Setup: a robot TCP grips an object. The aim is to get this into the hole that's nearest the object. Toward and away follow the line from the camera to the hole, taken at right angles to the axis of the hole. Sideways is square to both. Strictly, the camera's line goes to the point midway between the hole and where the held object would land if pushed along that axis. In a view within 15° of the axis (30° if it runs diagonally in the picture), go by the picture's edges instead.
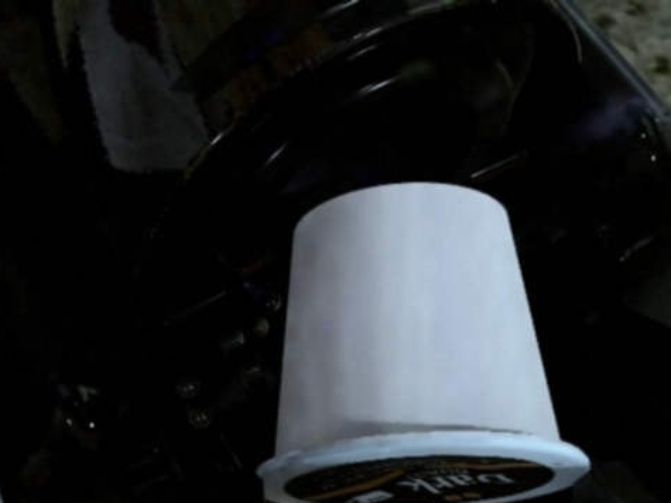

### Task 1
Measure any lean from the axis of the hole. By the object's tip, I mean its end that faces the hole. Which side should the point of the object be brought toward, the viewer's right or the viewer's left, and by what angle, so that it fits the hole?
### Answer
The viewer's left, 26°
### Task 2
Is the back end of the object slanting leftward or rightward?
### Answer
It slants leftward.
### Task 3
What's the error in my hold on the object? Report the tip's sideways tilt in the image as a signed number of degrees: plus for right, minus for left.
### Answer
26°
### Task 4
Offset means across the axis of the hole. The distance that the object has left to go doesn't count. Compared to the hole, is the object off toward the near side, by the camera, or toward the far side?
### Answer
Toward the near side, 16.1 mm.
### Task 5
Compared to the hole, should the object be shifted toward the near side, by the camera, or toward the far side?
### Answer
Toward the far side, 16.1 mm.
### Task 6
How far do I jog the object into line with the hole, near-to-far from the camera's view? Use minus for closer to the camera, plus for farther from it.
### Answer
+16.1 mm
